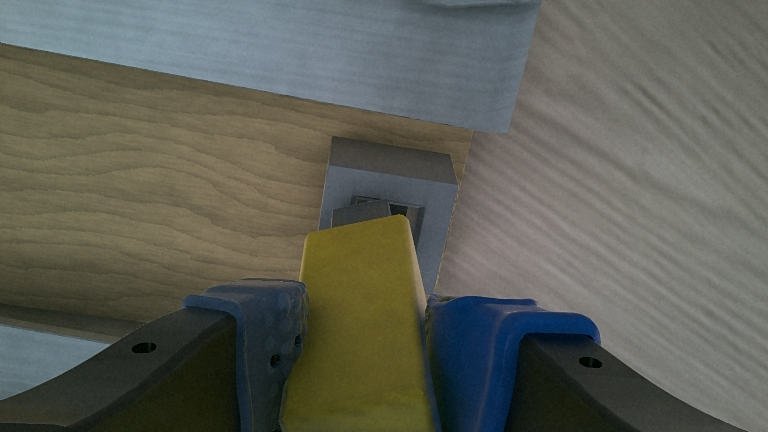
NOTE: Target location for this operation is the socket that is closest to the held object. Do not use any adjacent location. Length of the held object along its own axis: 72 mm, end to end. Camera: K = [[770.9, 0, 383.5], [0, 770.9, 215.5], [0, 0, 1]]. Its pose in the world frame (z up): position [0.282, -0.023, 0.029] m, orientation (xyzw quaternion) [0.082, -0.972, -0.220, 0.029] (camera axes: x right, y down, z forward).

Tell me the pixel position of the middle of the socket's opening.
(382, 233)
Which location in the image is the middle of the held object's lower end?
(365, 223)
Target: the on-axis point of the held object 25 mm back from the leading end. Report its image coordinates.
(366, 282)
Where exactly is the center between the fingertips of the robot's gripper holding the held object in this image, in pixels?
(366, 334)
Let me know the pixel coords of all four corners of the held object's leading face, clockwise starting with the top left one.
(335, 205), (385, 195), (395, 240), (347, 249)
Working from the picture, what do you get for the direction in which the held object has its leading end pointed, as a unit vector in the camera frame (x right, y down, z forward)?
[-0.03, -0.43, 0.90]
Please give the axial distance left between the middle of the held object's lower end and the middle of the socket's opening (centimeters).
0.06
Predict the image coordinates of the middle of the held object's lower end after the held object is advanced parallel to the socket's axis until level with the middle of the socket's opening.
(365, 221)
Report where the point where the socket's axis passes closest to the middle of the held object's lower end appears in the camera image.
(382, 234)
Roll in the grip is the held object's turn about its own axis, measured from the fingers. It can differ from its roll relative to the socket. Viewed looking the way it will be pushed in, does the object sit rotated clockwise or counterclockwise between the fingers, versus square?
counterclockwise
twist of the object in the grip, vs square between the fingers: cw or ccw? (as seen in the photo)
ccw
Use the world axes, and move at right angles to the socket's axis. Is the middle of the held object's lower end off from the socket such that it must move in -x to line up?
yes
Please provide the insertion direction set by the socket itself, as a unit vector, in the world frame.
[0.00, 0.00, -1.00]
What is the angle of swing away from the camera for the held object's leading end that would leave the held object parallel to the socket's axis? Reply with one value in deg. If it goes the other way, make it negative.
0.1
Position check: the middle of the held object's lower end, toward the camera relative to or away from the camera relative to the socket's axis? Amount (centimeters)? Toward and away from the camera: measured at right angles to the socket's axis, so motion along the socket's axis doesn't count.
0.29 cm toward
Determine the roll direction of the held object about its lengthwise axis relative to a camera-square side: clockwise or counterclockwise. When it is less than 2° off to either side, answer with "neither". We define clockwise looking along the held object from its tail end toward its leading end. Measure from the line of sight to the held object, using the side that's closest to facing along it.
counterclockwise
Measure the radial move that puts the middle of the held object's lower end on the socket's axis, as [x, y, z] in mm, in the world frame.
[-4.1, 2.2, 0.0]
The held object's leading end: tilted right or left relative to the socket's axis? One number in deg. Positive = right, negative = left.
-0.3
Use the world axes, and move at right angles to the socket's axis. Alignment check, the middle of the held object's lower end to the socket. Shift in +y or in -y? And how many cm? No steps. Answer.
0.22 cm +y
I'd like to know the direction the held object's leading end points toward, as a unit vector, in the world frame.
[0.01, 0.00, -1.00]
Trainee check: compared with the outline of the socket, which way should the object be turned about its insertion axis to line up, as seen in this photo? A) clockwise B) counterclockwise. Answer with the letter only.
A
